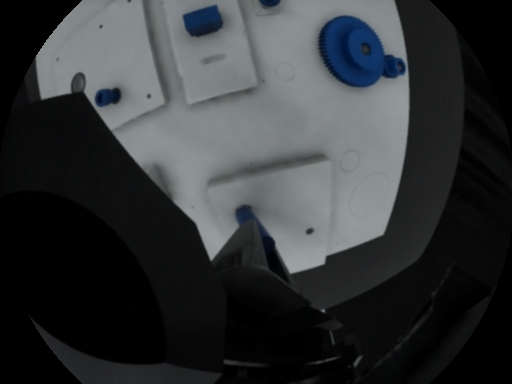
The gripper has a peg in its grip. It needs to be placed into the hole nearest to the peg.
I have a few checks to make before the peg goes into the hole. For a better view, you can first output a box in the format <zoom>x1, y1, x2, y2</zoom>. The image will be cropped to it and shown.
<zoom>200, 170, 300, 270</zoom>
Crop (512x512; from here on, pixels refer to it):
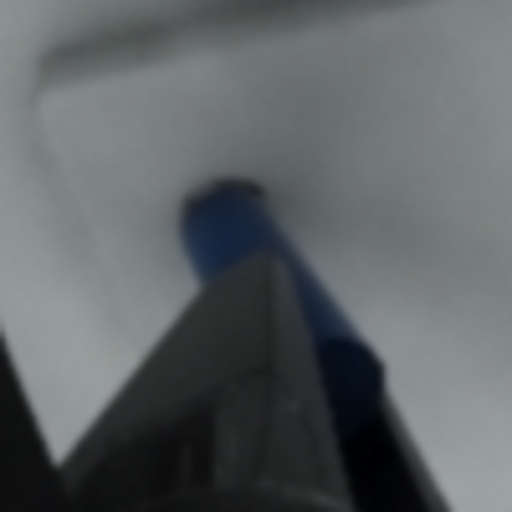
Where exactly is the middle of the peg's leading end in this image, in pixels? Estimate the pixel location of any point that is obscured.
x=226, y=231
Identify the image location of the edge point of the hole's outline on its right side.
x=277, y=215
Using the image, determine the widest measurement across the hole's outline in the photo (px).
100
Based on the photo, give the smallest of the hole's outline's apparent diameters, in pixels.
78
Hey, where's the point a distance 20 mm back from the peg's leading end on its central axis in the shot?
x=259, y=286
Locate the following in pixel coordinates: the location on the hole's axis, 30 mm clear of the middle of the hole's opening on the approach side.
x=238, y=347
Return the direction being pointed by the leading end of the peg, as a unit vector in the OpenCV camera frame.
[-0.30, -0.29, 0.91]
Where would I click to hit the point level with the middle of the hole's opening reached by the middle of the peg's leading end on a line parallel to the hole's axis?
x=225, y=219
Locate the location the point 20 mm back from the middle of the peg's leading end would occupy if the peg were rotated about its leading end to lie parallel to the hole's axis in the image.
x=233, y=314
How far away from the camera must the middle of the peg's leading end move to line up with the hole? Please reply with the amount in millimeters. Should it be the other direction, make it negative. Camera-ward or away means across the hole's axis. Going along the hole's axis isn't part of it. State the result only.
0.1
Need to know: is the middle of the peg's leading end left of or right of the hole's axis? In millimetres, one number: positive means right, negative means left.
-0.3
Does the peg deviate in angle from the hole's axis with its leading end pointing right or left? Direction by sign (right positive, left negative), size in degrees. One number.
-12.1
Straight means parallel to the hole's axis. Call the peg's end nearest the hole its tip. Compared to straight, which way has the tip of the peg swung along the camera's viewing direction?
Away from the camera
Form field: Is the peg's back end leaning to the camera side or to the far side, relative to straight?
The back end leans 13.1° to the camera side.
